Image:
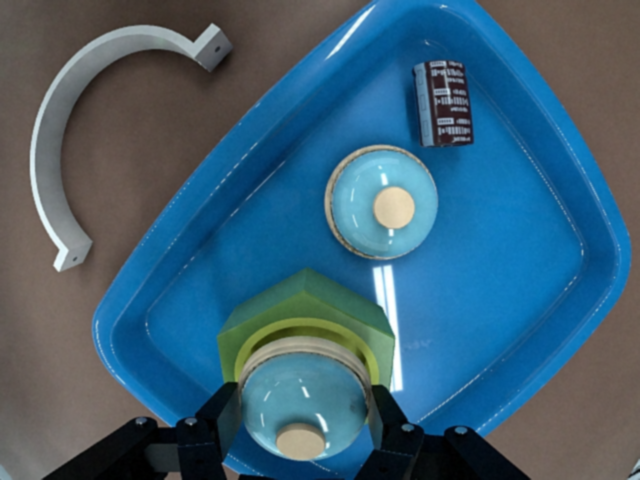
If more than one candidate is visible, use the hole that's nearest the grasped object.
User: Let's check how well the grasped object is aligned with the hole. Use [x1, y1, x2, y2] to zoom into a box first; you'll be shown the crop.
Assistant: [190, 260, 410, 480]
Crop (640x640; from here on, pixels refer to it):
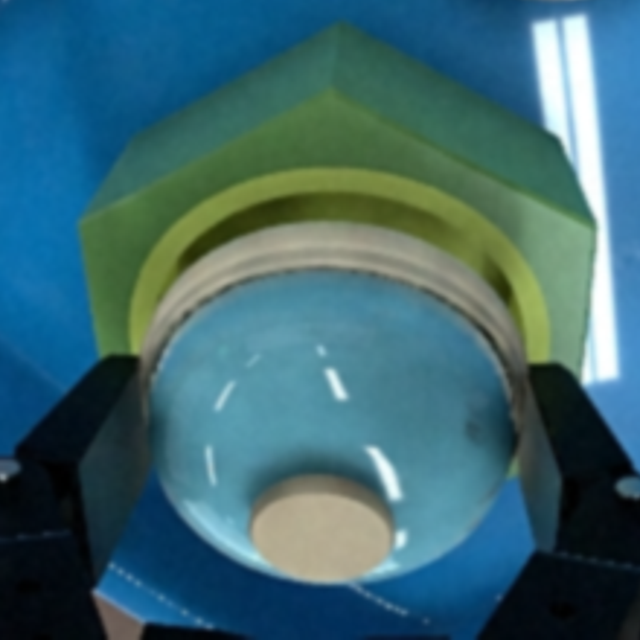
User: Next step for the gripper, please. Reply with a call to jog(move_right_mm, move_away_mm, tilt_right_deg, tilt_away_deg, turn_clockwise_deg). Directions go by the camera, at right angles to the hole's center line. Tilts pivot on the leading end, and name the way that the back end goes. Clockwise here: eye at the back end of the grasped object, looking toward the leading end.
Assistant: jog(0.2, 4.5, 0, 0, 0)
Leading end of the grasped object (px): (334, 381)
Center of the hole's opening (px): (337, 355)
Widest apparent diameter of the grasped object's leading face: 379 px
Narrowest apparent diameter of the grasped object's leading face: 291 px
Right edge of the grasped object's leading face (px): (523, 392)
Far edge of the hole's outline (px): (326, 486)
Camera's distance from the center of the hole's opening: 18.4 cm
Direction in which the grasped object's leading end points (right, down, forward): [0.01, -0.19, 0.98]
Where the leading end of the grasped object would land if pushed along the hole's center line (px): (338, 337)
